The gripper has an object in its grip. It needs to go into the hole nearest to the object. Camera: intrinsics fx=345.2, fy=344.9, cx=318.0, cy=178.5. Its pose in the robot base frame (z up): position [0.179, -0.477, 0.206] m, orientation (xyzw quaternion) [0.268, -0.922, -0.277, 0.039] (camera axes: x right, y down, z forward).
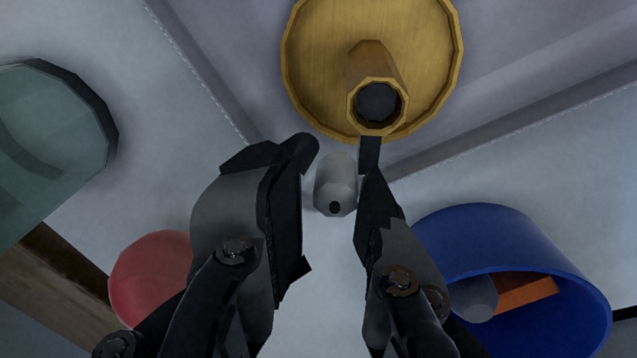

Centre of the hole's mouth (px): (377, 107)
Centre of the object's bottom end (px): (337, 165)
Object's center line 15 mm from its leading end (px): (335, 188)
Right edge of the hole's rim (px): (403, 106)
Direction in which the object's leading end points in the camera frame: [0.08, -0.60, 0.79]
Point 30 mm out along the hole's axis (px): (383, 143)
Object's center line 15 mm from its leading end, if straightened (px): (336, 186)
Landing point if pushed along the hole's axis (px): (337, 163)
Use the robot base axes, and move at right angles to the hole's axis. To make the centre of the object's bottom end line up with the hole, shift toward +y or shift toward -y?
-y
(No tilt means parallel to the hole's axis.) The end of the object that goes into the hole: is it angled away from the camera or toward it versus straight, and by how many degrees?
Toward the camera, 5°
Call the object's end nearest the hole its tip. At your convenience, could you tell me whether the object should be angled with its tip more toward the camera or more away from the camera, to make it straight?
Away
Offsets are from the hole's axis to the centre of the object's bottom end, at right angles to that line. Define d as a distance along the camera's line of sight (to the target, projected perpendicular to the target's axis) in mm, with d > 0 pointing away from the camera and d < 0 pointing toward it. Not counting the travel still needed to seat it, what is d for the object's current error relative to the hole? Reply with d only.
23.2
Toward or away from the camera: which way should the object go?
Toward the camera
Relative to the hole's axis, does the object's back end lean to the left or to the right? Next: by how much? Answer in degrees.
Left, 1°
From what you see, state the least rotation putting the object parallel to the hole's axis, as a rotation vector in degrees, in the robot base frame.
[4, 2, 0]
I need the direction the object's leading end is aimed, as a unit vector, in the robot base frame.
[0.04, -0.08, -1.00]
